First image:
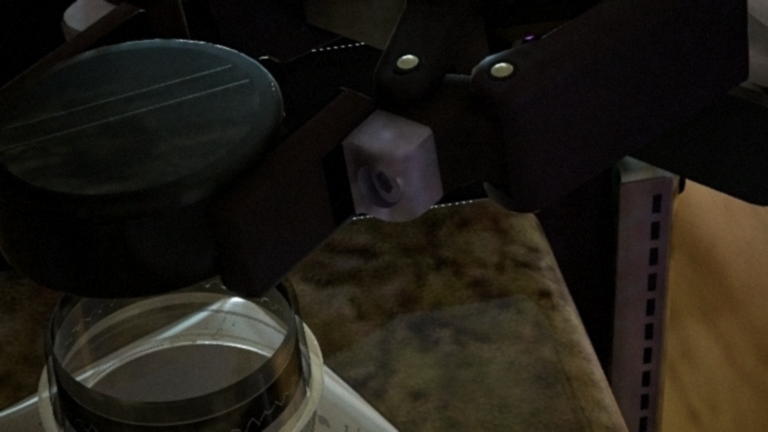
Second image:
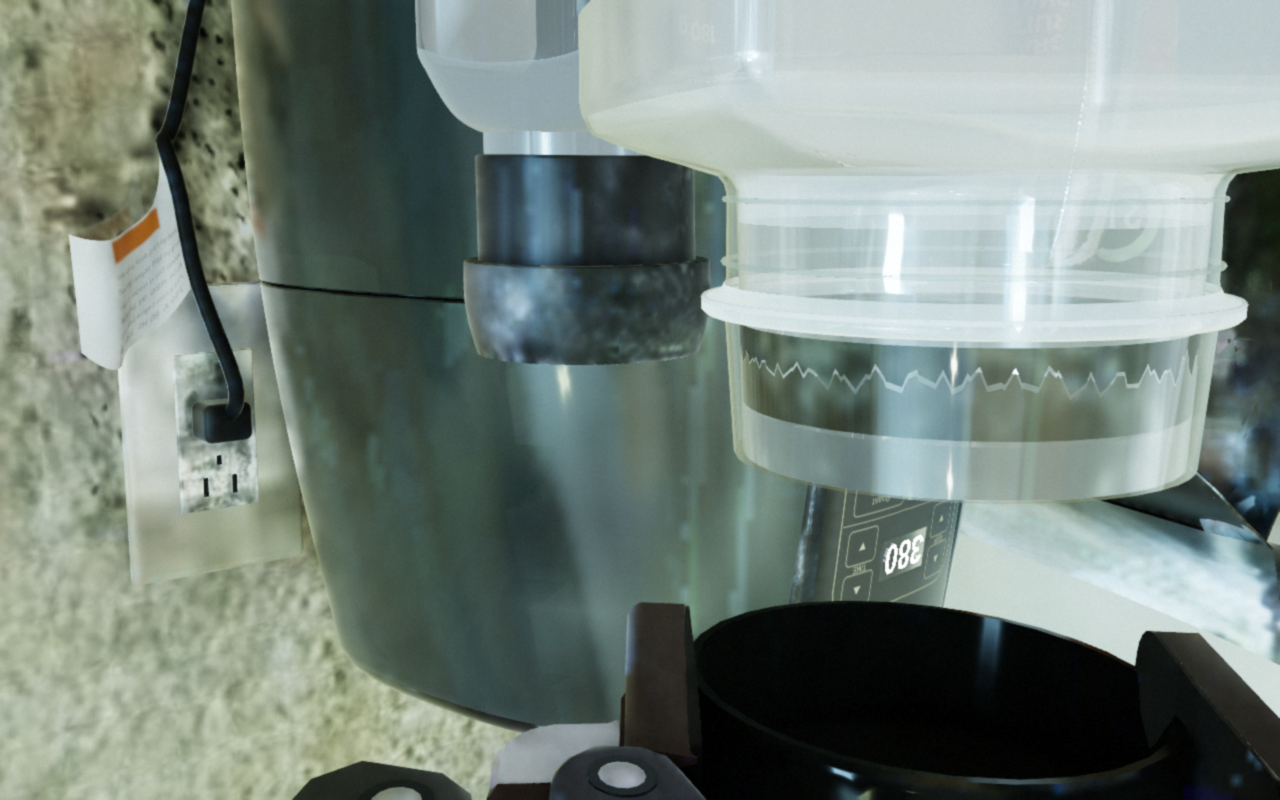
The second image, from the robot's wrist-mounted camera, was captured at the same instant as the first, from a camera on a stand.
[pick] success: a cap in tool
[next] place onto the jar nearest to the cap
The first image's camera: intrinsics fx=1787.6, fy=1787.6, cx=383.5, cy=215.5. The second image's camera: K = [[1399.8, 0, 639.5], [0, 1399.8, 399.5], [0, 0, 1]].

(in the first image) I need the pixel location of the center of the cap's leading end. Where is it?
[147, 205]
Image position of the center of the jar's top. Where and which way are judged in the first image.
[171, 317]
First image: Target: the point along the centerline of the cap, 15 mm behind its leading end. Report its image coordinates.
[131, 137]
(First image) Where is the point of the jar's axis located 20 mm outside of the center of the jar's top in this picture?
[158, 235]
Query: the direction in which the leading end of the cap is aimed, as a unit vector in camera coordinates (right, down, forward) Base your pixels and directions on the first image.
[0.10, 0.80, 0.59]
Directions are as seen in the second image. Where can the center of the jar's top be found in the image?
[958, 452]
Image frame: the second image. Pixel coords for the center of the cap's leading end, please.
[928, 677]
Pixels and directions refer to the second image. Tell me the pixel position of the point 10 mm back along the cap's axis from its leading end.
[920, 761]
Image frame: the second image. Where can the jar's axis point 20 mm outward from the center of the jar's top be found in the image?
[952, 629]
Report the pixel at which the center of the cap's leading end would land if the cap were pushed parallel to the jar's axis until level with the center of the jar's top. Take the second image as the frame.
[935, 453]
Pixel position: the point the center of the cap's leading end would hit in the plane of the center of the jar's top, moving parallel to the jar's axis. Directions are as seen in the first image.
[164, 310]
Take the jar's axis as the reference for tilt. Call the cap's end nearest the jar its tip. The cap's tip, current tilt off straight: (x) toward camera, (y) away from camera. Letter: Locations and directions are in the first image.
x
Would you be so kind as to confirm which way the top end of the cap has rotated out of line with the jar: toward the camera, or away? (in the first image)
Away
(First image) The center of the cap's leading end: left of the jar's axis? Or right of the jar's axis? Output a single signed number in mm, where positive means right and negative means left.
-1
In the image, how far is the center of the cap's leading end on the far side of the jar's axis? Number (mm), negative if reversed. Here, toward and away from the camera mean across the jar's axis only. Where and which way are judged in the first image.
2
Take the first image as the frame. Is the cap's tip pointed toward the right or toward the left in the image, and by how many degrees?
Toward the right, 2.8°
